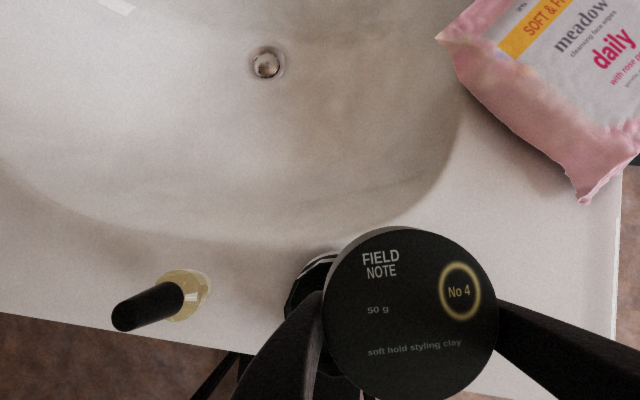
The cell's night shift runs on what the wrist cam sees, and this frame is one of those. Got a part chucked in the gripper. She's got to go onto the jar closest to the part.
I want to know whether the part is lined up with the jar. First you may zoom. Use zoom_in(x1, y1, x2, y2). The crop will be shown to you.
zoom_in(260, 40, 620, 400)
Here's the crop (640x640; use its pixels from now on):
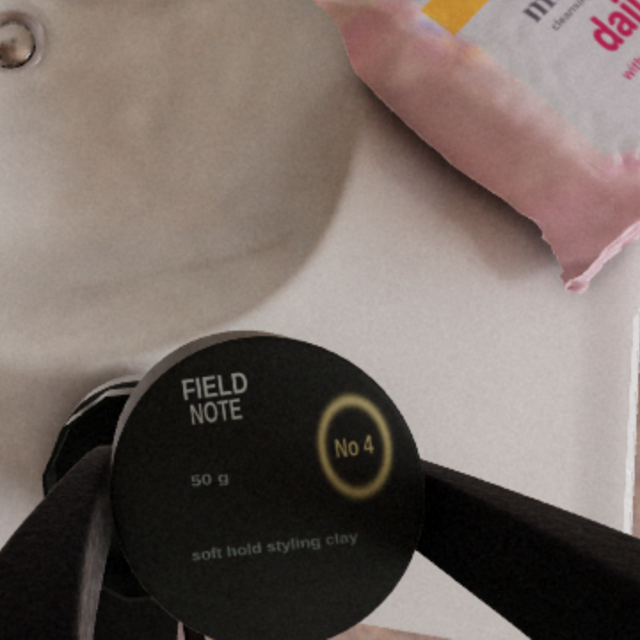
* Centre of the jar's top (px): (142, 495)
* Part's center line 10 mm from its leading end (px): (255, 477)
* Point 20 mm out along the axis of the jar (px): (142, 521)
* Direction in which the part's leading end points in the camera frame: [0.03, 0.01, 1.00]
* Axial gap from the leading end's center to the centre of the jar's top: 21 mm
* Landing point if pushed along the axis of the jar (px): (229, 443)
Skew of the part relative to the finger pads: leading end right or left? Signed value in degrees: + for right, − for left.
0
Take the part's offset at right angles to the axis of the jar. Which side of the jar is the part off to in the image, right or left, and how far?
Right, 32 mm
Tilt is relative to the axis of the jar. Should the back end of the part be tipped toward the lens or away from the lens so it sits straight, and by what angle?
Toward the lens, 4°
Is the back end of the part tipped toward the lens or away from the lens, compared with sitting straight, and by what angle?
Away from the lens, 4°
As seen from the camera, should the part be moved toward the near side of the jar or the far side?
far
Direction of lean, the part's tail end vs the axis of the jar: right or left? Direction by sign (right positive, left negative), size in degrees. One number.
1
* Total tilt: 5°
